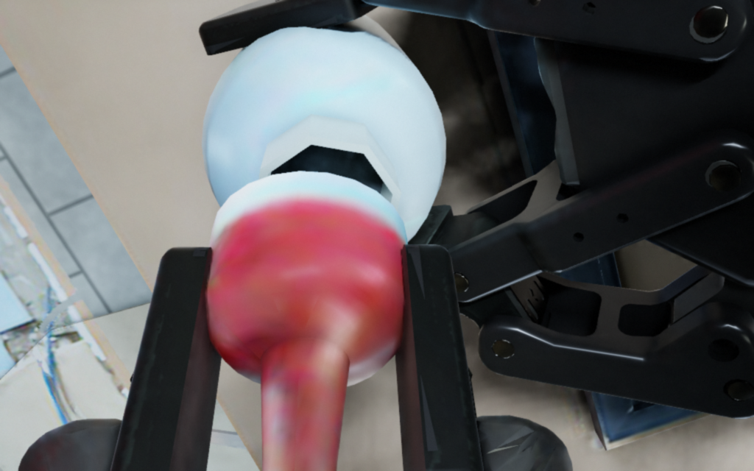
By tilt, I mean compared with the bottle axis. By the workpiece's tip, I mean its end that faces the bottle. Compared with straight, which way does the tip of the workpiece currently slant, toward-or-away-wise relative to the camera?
Toward the camera
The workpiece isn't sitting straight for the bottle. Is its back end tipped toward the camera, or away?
Away
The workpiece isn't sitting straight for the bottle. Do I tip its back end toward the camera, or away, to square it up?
Toward
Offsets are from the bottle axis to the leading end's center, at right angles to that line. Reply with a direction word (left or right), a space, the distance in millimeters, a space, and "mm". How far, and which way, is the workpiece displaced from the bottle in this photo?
left 2.5 mm
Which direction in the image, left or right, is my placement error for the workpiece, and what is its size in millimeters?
Left, 2.5 mm
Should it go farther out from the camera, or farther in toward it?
Farther in toward the camera, 2.8 mm.
